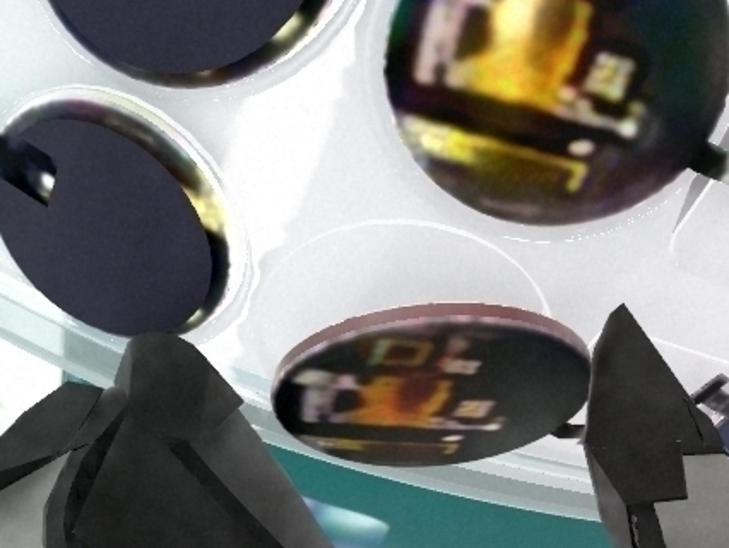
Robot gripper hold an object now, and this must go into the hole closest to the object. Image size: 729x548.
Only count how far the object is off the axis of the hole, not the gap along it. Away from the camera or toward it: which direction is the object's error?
Toward the camera.

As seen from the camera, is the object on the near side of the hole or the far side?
near

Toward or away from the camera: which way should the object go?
Away from the camera

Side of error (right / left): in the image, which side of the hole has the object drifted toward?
Right

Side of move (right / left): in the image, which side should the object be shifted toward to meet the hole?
Left

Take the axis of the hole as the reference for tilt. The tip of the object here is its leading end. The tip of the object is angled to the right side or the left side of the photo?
It is angled to the left side.

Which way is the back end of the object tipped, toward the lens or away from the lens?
Away from the lens

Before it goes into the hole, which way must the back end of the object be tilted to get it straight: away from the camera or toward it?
The back end must be tilted 14° toward the camera.
